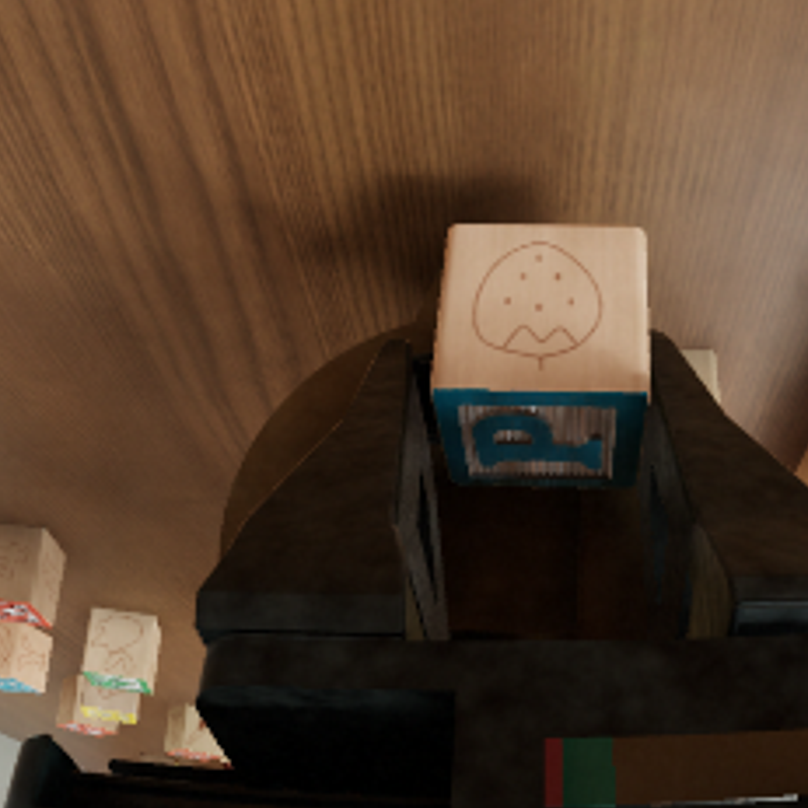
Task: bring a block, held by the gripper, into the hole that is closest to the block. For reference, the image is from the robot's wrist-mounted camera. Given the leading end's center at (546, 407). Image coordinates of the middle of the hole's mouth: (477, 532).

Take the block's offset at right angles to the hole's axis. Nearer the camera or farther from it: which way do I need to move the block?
Nearer the camera.
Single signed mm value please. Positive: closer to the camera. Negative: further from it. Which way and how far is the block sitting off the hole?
-18.0
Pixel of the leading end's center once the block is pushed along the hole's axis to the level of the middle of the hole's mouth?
(547, 429)
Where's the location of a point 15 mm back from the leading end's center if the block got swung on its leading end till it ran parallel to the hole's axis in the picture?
(544, 360)
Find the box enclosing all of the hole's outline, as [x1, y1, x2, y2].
[367, 440, 580, 633]
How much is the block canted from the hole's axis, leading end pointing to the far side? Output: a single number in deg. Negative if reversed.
-1.1
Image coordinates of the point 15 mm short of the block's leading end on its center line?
(544, 358)
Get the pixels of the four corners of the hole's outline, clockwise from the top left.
(385, 440), (580, 443), (578, 633), (367, 627)
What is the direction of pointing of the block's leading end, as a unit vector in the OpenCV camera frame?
[0.01, 0.50, 0.87]
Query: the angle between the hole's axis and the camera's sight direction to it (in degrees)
22.8
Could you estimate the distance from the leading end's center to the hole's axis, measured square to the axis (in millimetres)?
22.7
